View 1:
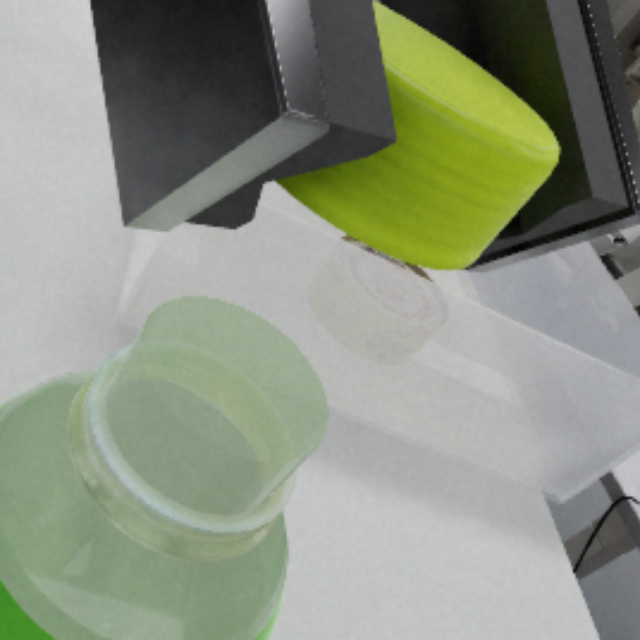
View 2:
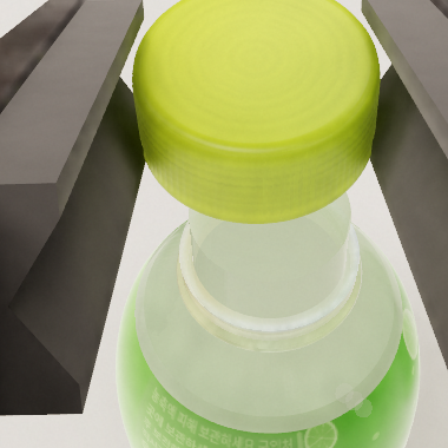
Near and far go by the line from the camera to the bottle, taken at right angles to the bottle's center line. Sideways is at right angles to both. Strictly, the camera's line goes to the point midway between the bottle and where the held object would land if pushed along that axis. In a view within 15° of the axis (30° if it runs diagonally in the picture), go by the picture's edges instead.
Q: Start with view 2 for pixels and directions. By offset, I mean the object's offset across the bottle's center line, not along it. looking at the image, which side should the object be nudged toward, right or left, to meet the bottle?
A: right

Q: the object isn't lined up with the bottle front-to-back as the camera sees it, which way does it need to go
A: back, away from the camera

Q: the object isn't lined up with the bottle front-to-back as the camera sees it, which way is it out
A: forward, toward the camera

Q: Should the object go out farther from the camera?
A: Yes
